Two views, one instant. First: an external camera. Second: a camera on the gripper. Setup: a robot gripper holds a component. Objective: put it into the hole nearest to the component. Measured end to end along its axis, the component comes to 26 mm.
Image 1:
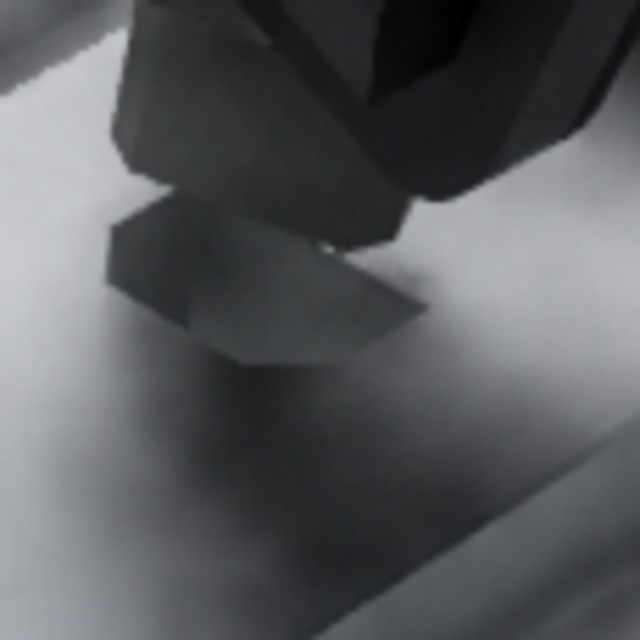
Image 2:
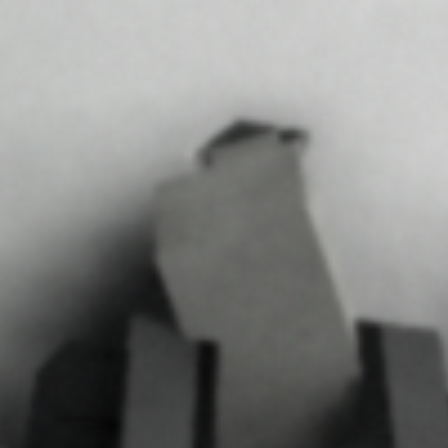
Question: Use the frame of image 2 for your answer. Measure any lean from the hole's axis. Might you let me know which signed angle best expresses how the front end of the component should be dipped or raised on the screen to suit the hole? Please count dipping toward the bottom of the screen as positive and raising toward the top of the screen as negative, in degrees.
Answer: +13°
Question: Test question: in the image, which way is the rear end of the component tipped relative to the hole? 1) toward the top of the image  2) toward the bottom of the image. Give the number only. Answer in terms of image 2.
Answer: 2
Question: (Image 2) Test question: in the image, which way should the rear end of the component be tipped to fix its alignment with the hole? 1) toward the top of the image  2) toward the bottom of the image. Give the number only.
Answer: 1
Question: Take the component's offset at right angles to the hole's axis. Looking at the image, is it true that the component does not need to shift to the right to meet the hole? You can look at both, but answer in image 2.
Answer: Yes
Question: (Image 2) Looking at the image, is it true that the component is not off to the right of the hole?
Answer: No
